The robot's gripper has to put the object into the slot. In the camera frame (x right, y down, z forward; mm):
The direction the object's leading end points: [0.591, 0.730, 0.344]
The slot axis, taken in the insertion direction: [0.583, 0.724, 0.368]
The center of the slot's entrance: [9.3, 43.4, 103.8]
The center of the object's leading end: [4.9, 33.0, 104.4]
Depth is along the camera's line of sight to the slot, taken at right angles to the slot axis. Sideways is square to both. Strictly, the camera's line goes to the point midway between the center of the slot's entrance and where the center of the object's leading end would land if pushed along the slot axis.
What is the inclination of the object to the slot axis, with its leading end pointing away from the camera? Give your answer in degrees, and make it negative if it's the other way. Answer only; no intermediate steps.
-1
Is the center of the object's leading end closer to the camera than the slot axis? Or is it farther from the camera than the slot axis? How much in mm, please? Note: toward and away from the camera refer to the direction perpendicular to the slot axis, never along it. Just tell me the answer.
Farther, 4 mm
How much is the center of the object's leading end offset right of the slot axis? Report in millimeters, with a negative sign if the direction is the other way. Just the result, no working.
4
